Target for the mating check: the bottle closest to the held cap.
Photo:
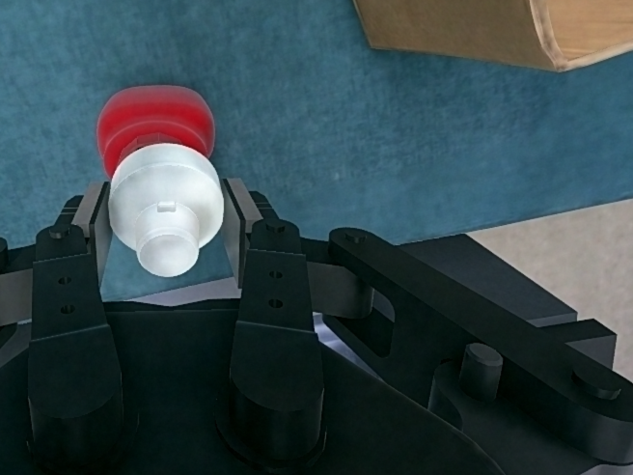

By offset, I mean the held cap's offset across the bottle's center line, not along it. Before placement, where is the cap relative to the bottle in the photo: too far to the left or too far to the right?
It's too far to the right.

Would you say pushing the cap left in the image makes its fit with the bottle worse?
No

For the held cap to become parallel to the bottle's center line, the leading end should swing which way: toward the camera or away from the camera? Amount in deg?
away, 12 degrees

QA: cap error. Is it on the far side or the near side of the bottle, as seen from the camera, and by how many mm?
Near side, 3.1 mm

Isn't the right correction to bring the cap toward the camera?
No

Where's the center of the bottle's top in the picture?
[155, 181]

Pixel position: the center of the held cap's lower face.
[165, 190]

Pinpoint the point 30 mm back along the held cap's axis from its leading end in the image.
[167, 244]

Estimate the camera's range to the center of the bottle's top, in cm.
18.1 cm

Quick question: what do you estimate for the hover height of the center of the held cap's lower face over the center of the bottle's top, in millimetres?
17.3 mm

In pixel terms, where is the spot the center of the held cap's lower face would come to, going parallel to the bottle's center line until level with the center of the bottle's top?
[164, 174]
